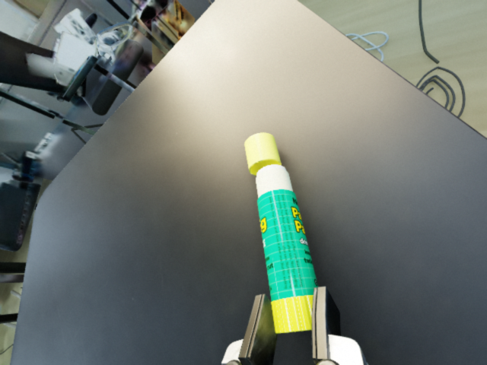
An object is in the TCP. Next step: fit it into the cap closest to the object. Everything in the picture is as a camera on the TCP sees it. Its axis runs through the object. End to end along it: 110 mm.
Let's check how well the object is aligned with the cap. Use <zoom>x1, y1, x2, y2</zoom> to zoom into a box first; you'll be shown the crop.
<zoom>190, 110, 400, 320</zoom>
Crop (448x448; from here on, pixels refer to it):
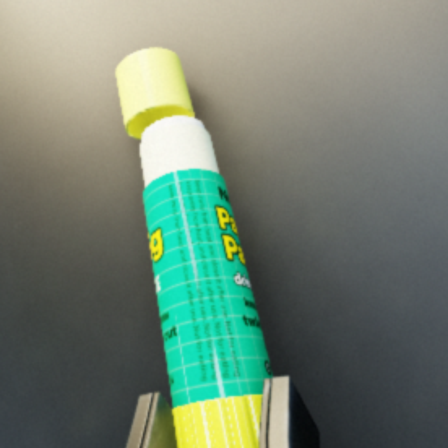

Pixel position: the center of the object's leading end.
[172, 134]

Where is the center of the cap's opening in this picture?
[159, 123]

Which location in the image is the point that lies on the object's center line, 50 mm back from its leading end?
[196, 257]

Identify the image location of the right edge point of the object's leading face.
[204, 128]

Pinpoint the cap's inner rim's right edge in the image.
[191, 116]

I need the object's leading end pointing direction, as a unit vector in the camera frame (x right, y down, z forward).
[-0.09, -0.84, 0.54]

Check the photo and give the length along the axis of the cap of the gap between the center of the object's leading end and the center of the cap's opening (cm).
1.5 cm

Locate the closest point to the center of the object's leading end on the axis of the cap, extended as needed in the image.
[166, 154]

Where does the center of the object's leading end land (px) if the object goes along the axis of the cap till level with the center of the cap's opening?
[165, 101]

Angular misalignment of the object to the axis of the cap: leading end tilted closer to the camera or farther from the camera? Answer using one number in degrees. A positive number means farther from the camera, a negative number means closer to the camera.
+7

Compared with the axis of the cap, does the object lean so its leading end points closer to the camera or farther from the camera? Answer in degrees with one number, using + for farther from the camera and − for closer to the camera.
+7

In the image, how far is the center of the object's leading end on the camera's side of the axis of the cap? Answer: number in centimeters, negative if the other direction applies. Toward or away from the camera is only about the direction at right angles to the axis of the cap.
+1.7

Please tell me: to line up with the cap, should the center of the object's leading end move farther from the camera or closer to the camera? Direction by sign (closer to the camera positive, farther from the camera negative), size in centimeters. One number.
-1.7

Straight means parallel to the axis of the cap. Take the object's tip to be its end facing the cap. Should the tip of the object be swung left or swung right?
It should be swung left.

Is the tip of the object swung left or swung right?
It's swung right.
